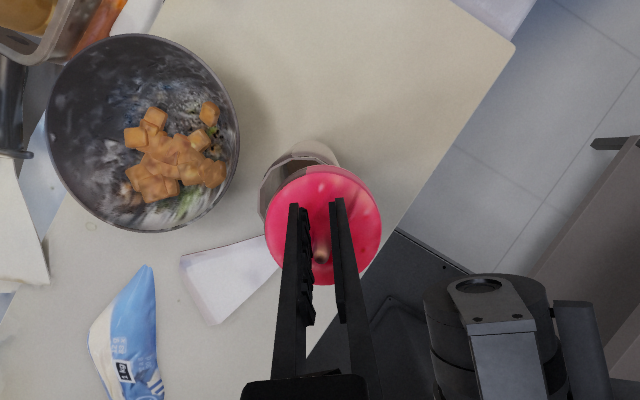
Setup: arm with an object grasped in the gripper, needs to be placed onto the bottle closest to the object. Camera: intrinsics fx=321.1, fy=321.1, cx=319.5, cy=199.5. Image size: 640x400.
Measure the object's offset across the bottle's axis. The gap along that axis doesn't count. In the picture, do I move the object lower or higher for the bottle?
Move it higher in the picture.
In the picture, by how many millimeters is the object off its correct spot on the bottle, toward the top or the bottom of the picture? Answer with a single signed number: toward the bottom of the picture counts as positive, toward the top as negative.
+7.3 mm
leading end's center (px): (323, 219)
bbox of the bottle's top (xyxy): [257, 157, 347, 246]
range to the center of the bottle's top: 19.2 cm
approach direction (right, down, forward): [0.02, -0.15, 0.99]
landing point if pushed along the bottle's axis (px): (323, 214)
